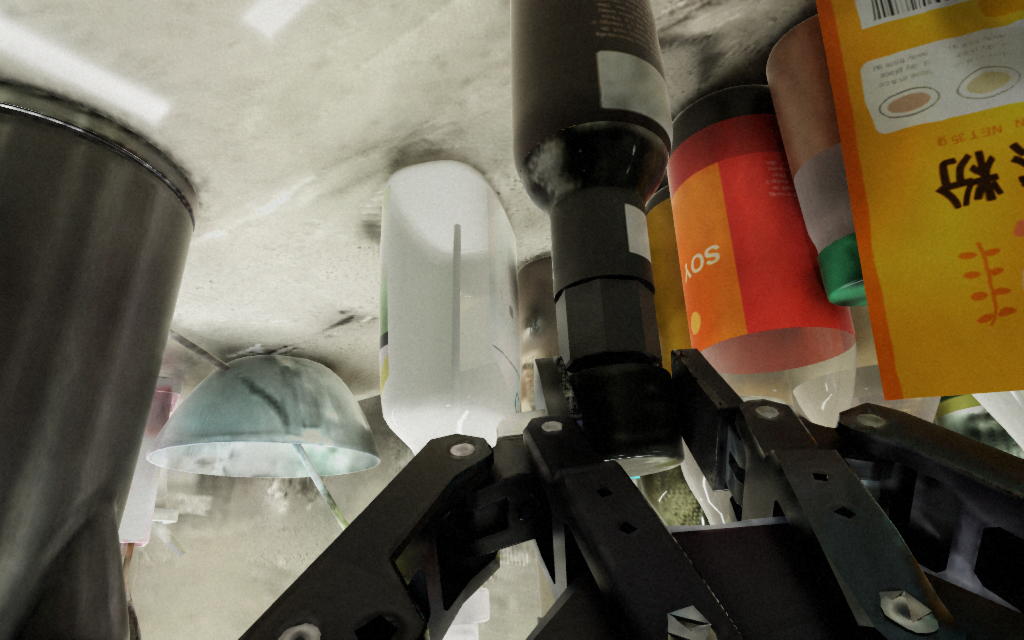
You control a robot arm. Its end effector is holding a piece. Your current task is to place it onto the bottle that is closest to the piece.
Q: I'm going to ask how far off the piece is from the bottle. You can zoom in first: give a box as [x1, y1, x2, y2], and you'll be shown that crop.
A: [540, 340, 750, 550]
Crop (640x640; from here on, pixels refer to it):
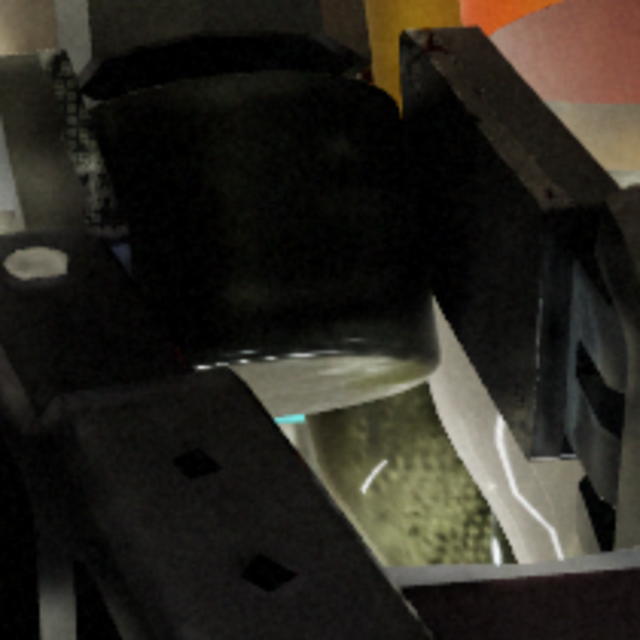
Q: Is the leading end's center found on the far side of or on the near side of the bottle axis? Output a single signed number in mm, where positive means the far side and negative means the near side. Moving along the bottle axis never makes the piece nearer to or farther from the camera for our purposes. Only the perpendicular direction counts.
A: 3.7
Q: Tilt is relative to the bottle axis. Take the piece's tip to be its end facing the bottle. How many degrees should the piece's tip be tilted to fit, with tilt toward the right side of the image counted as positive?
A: 3°
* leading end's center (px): (219, 130)
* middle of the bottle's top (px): (214, 78)
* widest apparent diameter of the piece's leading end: 357 px
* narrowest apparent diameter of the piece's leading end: 104 px
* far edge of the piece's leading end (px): (224, 178)
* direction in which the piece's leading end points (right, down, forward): [-0.08, -0.91, 0.40]
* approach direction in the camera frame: [-0.04, -0.93, 0.37]
